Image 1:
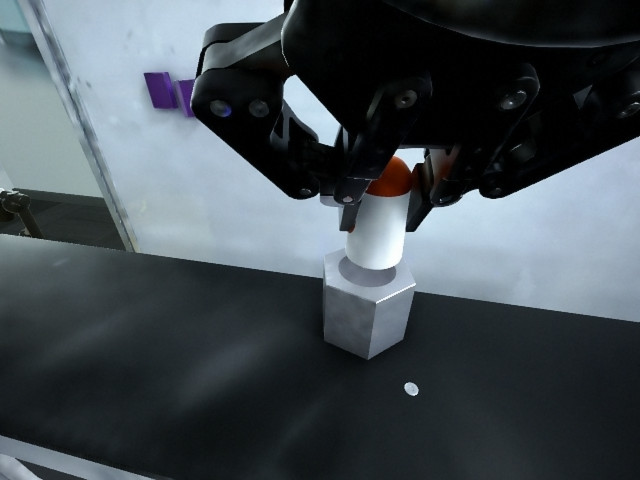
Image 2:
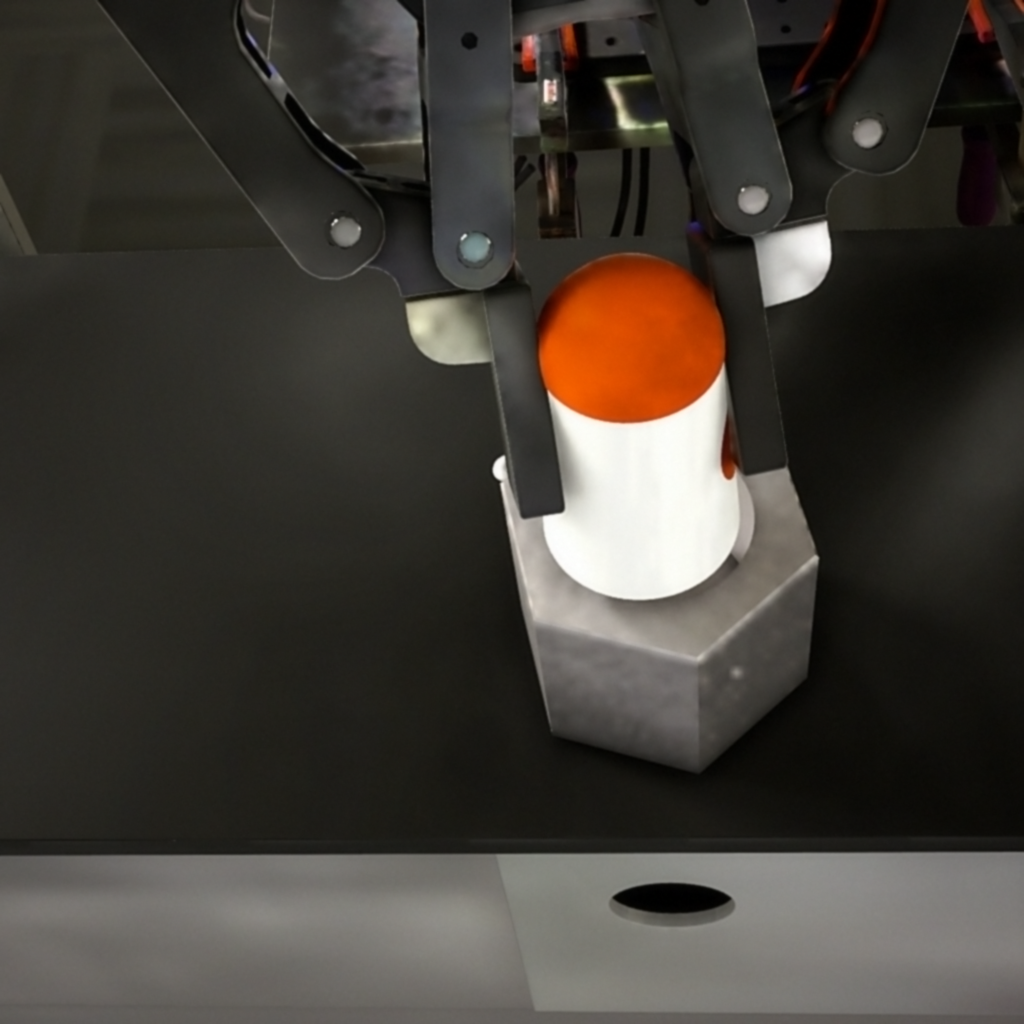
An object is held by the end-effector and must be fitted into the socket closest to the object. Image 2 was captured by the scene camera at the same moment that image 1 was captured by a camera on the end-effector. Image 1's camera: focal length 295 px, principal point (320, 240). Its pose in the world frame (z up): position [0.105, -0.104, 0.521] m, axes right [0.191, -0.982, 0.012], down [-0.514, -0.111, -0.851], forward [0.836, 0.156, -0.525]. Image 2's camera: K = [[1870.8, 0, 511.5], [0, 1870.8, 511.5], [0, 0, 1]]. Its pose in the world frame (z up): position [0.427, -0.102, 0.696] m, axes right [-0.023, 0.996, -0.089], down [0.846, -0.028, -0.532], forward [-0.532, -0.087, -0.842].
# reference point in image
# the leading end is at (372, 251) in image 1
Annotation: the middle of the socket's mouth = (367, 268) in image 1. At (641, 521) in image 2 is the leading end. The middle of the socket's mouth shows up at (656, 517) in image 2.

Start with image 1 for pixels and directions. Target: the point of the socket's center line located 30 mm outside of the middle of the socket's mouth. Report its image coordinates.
(372, 224)
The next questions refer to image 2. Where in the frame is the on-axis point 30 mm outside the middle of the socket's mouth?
(651, 421)
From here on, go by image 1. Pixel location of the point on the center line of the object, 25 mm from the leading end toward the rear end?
(377, 216)
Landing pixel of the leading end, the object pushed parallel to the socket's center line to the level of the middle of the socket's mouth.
(371, 263)
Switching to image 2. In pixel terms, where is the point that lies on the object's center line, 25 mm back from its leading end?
(635, 430)
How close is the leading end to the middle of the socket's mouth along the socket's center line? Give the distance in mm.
8.3 mm
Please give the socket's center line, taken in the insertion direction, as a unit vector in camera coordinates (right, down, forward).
[0.09, 0.53, 0.84]
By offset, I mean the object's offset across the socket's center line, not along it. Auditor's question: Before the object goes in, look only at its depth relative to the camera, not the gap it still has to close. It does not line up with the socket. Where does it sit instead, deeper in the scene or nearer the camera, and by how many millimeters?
Nearer the camera, 5.7 mm
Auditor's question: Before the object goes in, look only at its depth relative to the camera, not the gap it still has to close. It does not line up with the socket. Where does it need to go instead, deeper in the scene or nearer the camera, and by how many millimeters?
Deeper in the scene, 5.7 mm
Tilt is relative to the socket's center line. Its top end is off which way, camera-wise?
Away from the camera.
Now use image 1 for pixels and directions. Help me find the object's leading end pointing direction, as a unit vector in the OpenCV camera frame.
[-0.01, 0.81, 0.59]
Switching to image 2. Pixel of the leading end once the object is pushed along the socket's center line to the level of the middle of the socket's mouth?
(642, 546)
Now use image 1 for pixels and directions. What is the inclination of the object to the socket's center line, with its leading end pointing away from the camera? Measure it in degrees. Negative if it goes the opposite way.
4
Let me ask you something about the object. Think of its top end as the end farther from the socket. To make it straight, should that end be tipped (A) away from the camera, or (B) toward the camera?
A
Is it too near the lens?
No
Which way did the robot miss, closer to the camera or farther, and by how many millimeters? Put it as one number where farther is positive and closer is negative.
+5.9 mm
